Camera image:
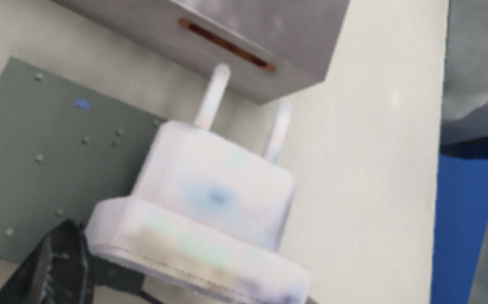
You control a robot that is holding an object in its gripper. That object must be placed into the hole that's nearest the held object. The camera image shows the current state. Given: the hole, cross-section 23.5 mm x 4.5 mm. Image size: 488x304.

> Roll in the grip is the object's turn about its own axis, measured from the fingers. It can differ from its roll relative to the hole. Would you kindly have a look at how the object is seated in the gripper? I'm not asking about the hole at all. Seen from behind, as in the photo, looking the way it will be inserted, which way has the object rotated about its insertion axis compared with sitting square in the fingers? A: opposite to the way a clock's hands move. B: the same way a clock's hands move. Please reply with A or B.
B

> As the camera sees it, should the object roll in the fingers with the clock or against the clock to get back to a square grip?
against the clock

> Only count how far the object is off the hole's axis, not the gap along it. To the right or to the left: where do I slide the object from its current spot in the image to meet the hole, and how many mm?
To the left, 10.2 mm

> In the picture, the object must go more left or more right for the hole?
More left

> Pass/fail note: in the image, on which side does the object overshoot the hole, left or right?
Right

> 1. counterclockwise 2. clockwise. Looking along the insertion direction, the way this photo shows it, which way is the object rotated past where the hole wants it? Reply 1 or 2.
2

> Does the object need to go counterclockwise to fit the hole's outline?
Yes

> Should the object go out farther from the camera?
Yes

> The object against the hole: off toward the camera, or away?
toward the camera

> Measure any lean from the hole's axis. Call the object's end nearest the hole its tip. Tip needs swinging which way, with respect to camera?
Toward the camera.

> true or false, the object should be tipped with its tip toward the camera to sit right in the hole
true
